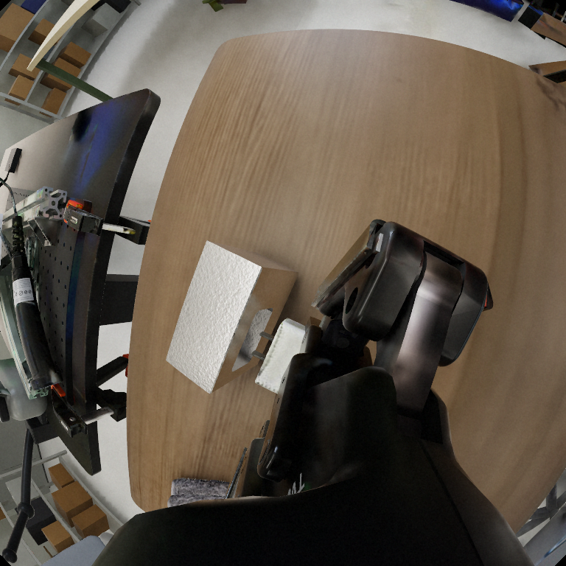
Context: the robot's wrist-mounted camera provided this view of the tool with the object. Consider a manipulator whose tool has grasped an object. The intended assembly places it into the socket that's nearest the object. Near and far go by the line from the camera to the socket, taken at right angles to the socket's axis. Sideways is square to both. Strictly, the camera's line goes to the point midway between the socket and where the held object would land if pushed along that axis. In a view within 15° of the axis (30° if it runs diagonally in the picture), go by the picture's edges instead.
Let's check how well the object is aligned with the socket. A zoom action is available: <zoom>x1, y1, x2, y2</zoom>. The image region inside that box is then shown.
<zoom>180, 280, 310, 410</zoom>
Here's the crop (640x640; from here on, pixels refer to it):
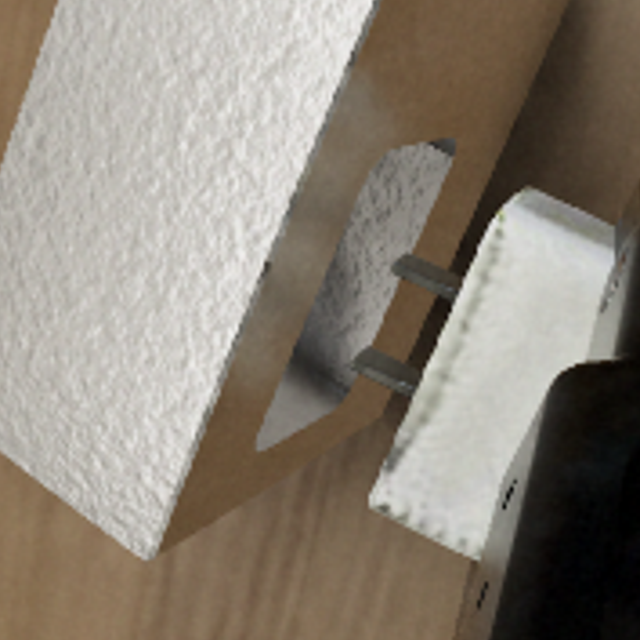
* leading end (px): (377, 309)
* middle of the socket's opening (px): (359, 292)
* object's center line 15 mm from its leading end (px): (495, 366)
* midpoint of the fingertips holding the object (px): (636, 395)
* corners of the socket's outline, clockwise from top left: (376, 153), (465, 133), (345, 403), (246, 460)
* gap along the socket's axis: 6 mm
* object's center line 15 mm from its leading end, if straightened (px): (489, 374)
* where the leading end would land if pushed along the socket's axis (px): (334, 283)
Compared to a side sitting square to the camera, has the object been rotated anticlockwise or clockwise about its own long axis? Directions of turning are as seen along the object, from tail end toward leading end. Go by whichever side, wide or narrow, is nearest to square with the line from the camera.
anticlockwise
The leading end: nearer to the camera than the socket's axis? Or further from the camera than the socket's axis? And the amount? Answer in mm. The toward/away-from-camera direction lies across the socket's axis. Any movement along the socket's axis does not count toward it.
10 mm nearer
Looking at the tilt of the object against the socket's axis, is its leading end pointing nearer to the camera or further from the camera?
nearer
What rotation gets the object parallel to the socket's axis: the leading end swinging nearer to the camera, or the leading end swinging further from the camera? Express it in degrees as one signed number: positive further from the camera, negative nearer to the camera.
7.6
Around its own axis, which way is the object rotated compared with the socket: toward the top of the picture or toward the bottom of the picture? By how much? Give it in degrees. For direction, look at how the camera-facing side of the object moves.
1.9° up
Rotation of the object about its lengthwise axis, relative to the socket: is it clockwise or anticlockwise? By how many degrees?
1.9° clockwise
